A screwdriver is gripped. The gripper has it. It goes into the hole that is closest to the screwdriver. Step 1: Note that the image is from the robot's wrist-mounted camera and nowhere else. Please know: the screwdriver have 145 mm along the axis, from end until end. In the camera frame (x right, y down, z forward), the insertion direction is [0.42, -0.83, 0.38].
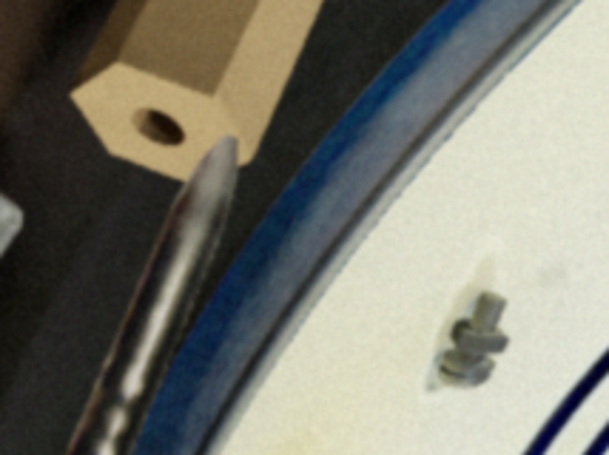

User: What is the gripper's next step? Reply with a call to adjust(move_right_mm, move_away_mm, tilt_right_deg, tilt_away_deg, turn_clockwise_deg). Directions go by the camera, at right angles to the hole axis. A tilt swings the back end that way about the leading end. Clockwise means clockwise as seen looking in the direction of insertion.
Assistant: adjust(-5.7, 9.4, -1, 0, 0)
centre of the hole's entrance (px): (157, 127)
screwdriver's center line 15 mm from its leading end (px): (158, 306)
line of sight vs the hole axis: 59°
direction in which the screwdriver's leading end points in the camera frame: [0.40, -0.84, 0.37]
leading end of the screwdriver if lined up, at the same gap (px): (139, 163)
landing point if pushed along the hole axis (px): (248, 99)
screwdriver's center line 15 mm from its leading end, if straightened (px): (155, 304)
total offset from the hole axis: 1.1 cm
